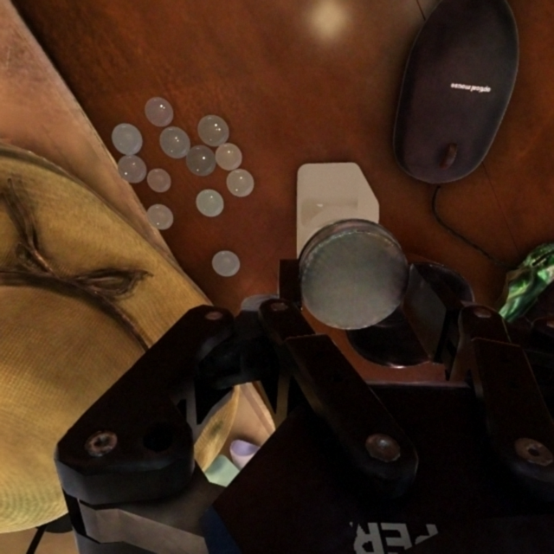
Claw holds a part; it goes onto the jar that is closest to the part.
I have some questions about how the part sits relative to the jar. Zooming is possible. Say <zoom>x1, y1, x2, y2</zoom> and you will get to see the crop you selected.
<zoom>230, 160, 430, 360</zoom>
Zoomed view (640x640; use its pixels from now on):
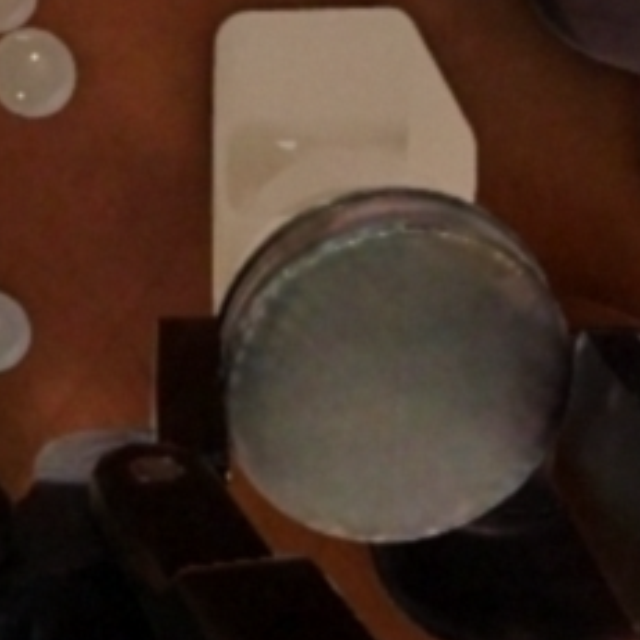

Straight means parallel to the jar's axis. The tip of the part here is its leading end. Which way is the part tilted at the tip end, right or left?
Left

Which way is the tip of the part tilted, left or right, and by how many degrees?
Left, 4 degrees

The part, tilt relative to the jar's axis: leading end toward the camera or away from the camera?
Away

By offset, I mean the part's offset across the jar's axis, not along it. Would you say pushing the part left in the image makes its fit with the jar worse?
No

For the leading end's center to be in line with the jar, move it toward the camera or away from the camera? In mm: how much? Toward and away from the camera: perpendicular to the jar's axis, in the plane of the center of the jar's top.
Away, 8 mm

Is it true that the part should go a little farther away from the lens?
Yes

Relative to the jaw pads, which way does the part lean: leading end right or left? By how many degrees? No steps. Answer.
0°
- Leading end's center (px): [381, 353]
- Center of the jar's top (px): [354, 305]
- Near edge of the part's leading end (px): [344, 192]
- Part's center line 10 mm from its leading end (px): [395, 388]
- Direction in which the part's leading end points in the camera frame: [-0.01, -0.43, 0.90]
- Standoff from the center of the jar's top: 32 mm
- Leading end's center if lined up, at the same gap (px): [378, 412]
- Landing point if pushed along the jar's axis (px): [356, 252]
